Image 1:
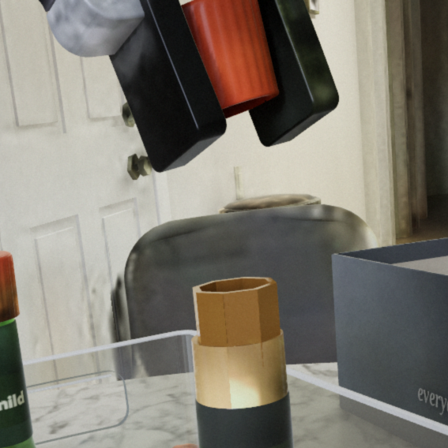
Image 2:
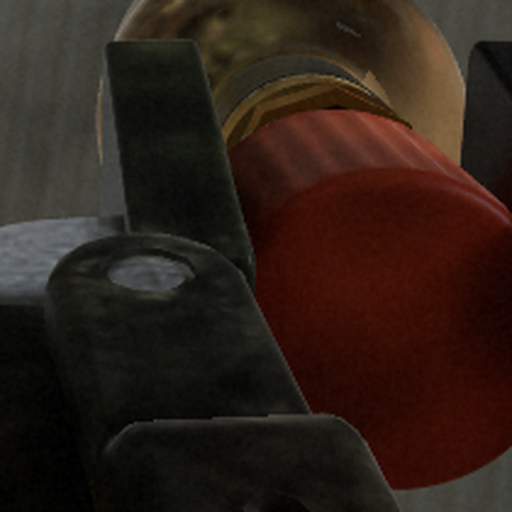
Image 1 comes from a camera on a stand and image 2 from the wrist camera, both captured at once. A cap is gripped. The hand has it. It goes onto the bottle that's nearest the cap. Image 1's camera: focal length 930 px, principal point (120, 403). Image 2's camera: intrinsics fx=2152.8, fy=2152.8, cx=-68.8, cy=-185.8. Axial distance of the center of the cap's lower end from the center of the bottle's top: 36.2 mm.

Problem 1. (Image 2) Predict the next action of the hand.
Tilt the cap's tail end 7 deg left and 12 deg up in the image, pivoting on its leading end. Shift the cap 0.0024 m right and 0.0010 m up in the image. Then push it straight on.
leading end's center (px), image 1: (225, 113)
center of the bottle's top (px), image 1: (234, 284)
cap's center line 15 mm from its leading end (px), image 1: (204, 42)
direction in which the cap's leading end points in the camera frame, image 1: [0.32, 0.94, 0.15]
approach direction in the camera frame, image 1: [0.12, 0.95, 0.28]
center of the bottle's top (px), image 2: (331, 192)
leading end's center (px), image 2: (335, 253)
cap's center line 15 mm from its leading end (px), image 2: (378, 326)
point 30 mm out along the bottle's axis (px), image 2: (360, 231)
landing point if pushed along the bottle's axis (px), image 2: (305, 202)
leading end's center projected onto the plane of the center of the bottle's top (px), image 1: (240, 282)
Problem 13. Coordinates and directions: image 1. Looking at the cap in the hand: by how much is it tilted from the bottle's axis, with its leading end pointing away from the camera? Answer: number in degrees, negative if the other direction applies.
-6
